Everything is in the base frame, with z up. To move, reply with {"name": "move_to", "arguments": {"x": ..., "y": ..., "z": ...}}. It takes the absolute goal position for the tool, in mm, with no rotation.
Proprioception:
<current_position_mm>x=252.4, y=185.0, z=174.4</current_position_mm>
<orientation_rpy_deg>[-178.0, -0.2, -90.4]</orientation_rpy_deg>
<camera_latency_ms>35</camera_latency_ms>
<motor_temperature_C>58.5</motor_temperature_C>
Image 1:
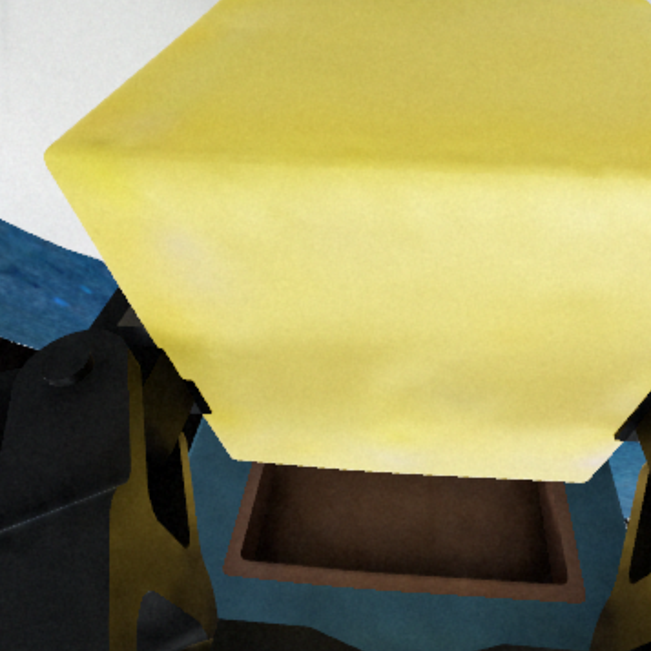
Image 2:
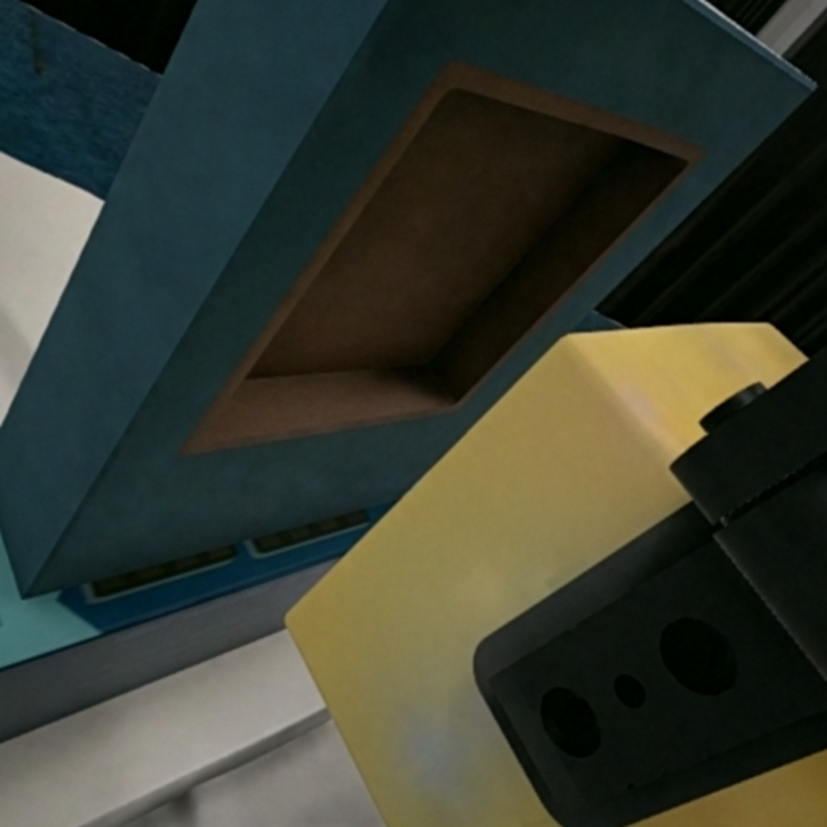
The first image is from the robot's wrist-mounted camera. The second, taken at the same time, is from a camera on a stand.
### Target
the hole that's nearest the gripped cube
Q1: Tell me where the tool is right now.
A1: x=252.4, y=185.0, z=174.4
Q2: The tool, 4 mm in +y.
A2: {"name": "move_to", "arguments": {"x": 252.4, "y": 189.0, "z": 174.4}}
